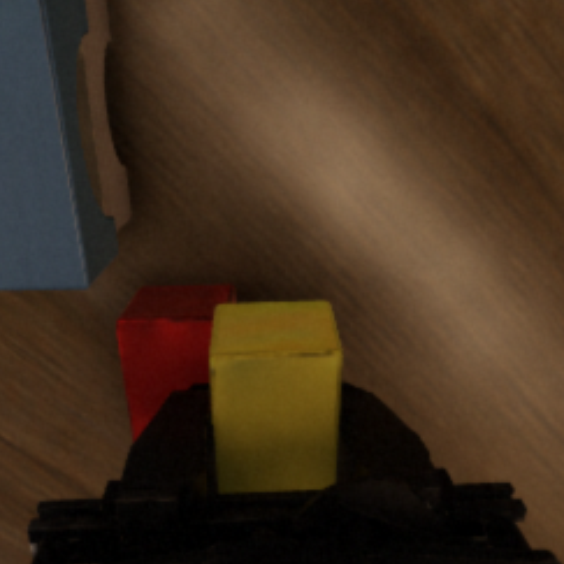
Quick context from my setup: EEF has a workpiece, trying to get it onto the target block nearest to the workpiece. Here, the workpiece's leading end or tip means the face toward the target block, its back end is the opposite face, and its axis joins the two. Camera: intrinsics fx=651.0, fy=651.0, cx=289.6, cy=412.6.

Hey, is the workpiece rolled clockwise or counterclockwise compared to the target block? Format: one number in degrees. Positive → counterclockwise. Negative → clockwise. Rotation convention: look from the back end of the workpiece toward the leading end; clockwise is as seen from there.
-1
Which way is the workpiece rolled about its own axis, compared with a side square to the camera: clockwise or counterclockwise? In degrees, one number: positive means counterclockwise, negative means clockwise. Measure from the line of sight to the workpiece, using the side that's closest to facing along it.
-4
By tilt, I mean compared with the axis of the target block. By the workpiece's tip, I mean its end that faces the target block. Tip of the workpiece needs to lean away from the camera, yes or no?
Yes
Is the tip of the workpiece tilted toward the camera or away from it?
toward
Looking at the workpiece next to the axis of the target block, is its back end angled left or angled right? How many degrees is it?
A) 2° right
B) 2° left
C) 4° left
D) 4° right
D
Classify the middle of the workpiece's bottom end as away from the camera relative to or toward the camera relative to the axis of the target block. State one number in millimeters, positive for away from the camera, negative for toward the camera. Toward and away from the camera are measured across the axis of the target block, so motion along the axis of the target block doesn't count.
-14
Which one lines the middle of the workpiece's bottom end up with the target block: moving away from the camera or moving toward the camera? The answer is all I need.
Away
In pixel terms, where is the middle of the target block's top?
(180, 418)
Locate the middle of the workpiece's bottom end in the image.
(272, 403)
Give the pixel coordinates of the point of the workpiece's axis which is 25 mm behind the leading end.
(277, 456)
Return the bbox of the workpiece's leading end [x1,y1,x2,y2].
[212, 299, 331, 491]
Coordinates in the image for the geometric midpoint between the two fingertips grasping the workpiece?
(273, 425)
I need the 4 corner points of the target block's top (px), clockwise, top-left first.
(112, 318), (227, 316), (240, 503), (140, 505)
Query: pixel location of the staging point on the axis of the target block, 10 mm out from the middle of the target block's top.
(175, 435)
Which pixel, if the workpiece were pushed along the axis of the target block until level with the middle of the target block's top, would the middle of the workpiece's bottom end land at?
(273, 391)
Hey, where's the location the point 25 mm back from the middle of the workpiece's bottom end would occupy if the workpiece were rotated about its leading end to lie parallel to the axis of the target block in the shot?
(270, 450)
